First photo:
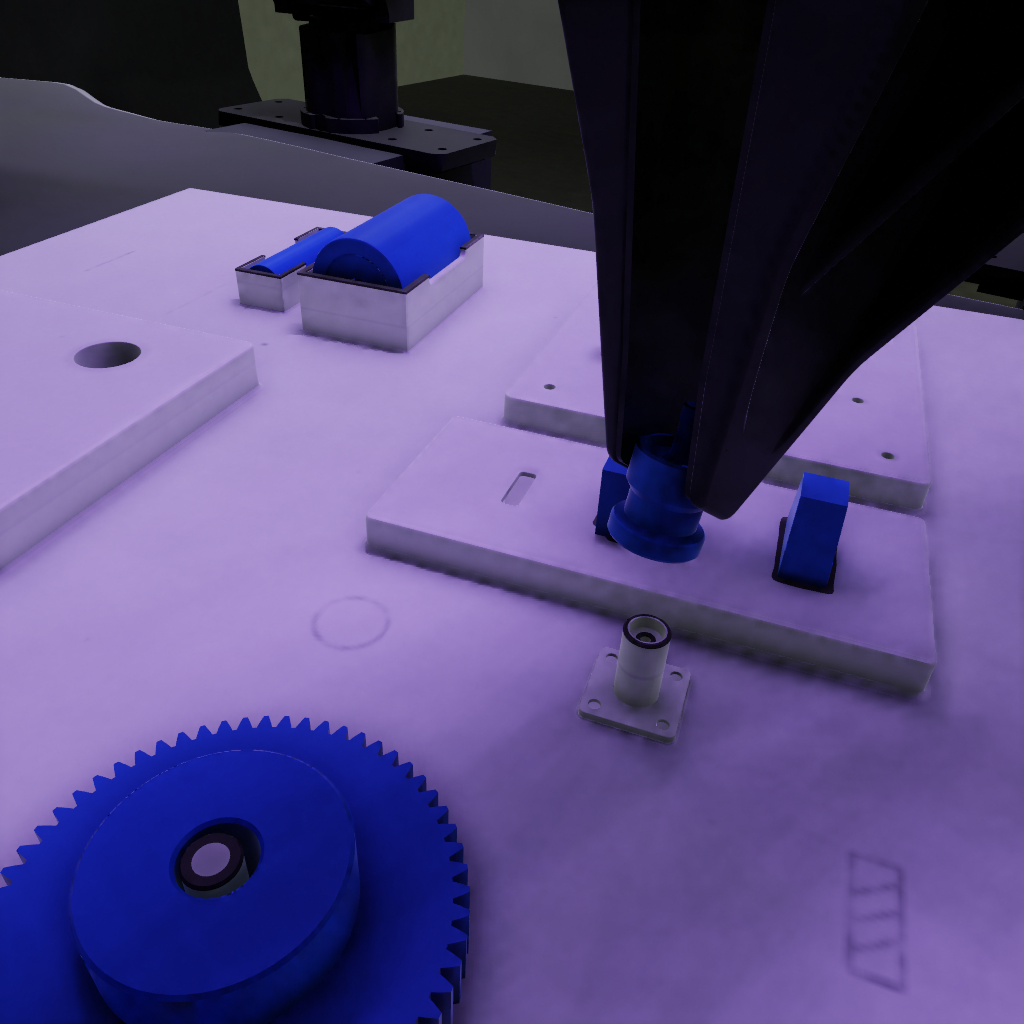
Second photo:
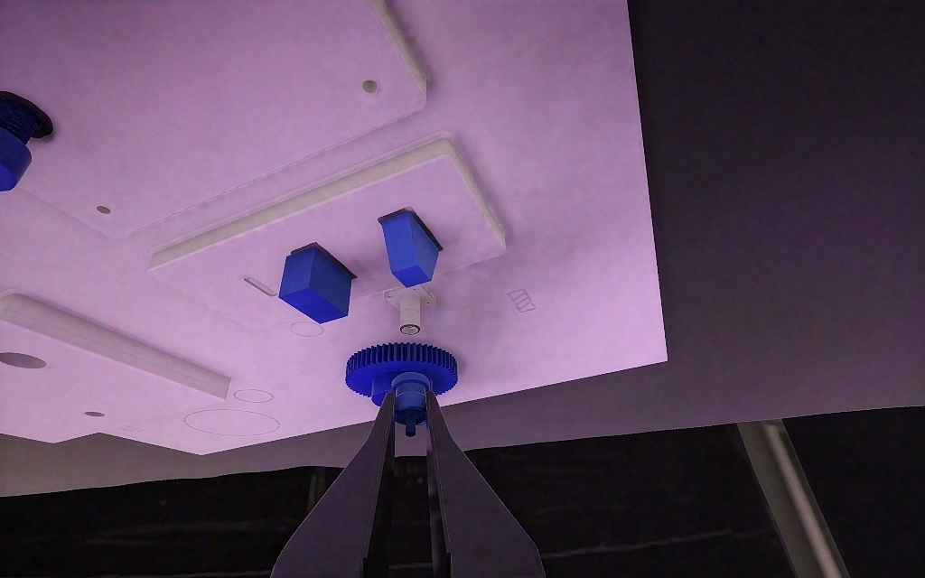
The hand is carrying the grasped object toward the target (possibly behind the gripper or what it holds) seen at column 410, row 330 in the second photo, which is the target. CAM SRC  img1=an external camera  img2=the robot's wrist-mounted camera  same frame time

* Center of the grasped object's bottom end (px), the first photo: (652, 539)
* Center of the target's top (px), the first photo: (647, 629)
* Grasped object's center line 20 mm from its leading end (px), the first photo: (692, 420)
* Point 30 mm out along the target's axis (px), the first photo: (675, 484)
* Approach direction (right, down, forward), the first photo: [-0.04, 0.82, 0.58]
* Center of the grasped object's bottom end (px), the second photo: (410, 382)
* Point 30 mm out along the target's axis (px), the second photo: (410, 400)
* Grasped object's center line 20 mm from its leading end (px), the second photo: (410, 428)
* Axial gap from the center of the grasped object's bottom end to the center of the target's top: 21 mm
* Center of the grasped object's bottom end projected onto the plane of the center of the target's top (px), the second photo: (410, 334)
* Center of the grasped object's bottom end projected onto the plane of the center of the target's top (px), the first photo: (635, 639)

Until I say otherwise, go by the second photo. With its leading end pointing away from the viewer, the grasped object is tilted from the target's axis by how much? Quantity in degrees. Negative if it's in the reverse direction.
13

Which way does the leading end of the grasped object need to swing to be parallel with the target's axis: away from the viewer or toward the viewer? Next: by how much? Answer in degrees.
Toward, 13°

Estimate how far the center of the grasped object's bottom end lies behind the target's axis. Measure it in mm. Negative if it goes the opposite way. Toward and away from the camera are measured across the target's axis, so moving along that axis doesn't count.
4

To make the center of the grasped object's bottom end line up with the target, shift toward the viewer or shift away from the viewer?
Toward

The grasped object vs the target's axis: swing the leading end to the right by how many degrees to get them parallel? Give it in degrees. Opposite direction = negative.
0

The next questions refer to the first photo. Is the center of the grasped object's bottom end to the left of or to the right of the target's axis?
Left
